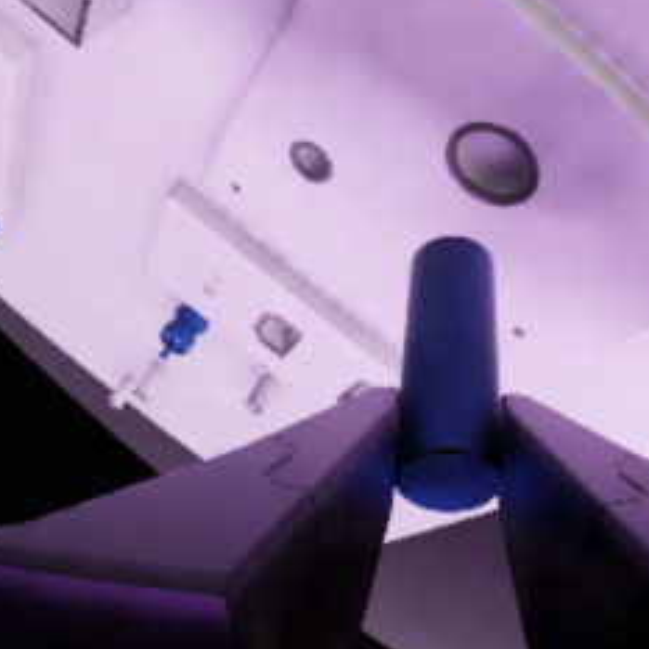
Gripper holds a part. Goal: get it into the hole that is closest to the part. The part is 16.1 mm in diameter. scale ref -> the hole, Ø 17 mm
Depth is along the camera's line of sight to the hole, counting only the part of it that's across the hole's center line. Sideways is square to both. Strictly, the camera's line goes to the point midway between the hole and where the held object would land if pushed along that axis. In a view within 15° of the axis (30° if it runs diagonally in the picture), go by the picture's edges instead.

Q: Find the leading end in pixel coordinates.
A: [452, 268]
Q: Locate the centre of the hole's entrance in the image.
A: [491, 165]
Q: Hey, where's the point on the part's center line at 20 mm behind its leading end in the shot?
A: [450, 341]
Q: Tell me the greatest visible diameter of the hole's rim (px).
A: 79
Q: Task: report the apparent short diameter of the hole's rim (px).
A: 59
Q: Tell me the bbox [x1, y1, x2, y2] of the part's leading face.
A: [410, 234, 495, 299]
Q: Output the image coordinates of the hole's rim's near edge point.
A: [508, 138]
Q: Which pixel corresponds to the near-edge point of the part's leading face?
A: [469, 236]
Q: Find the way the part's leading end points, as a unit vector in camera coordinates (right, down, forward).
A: [-0.04, -0.72, 0.69]
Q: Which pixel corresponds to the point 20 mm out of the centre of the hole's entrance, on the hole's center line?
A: [453, 221]
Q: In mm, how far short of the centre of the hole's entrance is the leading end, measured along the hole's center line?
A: 29.4 mm
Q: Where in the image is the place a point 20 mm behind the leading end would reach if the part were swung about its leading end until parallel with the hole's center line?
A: [407, 343]
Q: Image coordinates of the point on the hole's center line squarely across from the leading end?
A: [433, 251]
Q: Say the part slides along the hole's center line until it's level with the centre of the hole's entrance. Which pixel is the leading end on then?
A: [507, 180]
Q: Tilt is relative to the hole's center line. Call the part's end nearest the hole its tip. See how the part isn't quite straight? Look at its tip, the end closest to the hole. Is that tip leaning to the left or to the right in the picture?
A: Left
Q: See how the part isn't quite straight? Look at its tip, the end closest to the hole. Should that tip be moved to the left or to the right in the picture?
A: Right
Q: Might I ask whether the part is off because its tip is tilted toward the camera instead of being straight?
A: No
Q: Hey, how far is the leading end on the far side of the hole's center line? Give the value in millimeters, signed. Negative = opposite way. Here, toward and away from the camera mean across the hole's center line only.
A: 1.1
